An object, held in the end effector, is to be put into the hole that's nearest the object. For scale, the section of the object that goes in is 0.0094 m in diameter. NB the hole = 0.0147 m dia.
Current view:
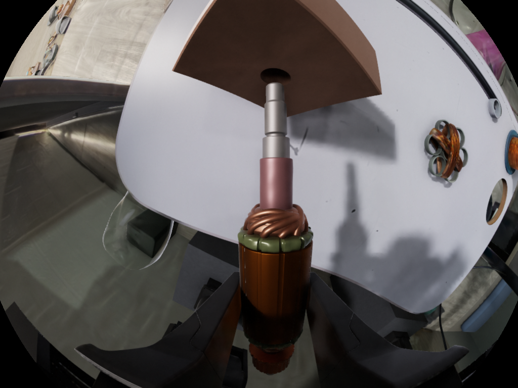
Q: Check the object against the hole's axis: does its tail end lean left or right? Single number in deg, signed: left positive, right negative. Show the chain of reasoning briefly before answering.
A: Leading end at (274, 85)
50 mm back along its center line: (276, 199)
If it were straight, that would be at (256, 199)
The difference has a component of 20.1 px right
At about 2.51 px/mm, that's 20.1 / 2.51 = 8.0 mm
Its tail end leans asin(8.0 / 50) = 9° that way, so its leading end points left
So: -9
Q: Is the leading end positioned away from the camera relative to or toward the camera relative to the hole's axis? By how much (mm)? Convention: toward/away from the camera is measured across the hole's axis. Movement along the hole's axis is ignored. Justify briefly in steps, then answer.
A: Leading end at (274, 85), hole at (275, 77)
Gap along the axis ≈ 8.1 mm
Pushed straight in, it lands at (277, 71)
Its miss has a component of 5.8 px toward the camera
Scale that way ≈ 1.22 px/mm
Offset = 5.8 / 1.22 = 4.8 mm
So: Toward, 4.8 mm
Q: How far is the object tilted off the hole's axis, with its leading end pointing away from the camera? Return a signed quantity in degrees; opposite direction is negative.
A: -7
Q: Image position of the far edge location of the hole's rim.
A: (274, 85)
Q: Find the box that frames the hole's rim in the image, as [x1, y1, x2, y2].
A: [260, 68, 291, 85]
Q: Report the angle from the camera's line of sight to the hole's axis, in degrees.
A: 54°
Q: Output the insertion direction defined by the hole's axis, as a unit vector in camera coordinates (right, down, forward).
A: [0.16, -0.99, 0.03]
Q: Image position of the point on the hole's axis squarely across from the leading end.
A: (273, 90)
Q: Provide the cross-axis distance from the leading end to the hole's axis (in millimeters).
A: 4.7 mm
